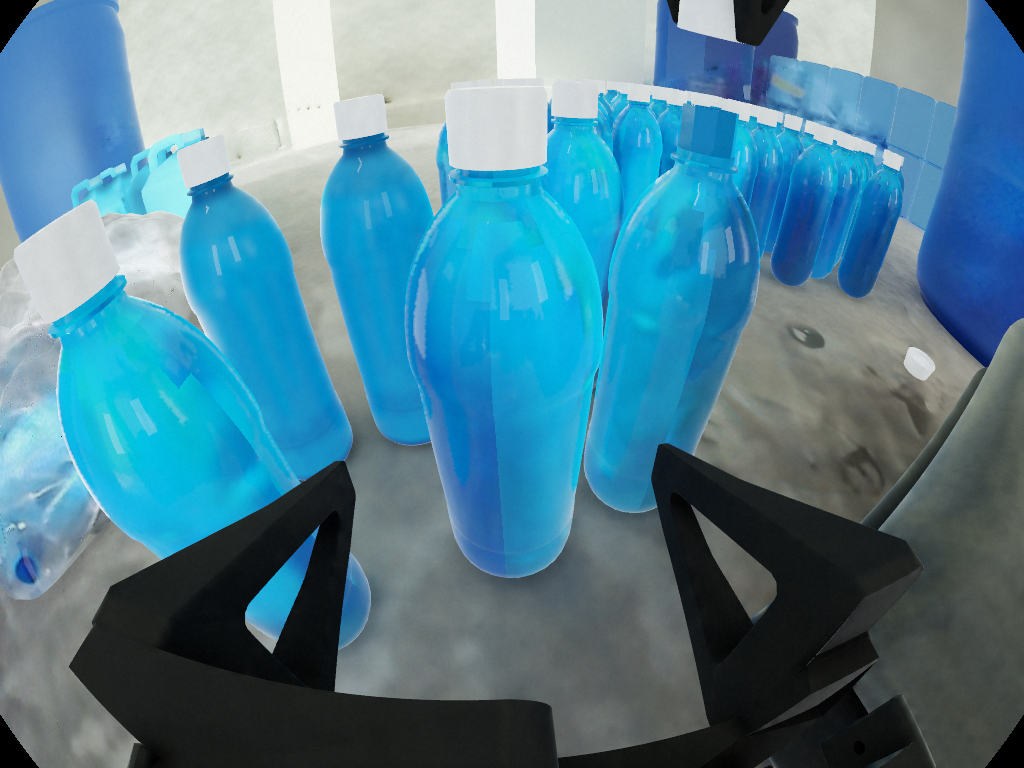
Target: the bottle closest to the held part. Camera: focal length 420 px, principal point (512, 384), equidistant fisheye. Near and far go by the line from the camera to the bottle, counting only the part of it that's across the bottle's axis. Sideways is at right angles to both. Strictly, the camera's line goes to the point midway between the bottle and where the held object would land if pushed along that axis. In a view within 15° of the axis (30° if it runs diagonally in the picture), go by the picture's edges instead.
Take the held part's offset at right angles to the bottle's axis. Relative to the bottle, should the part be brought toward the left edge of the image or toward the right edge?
It should be brought toward the right edge.

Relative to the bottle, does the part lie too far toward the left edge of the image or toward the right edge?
It lies too far toward the left edge.

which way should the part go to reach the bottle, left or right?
right

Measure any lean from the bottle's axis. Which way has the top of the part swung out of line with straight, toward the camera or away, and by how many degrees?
Toward the camera, 12°

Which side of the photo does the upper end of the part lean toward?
The right.
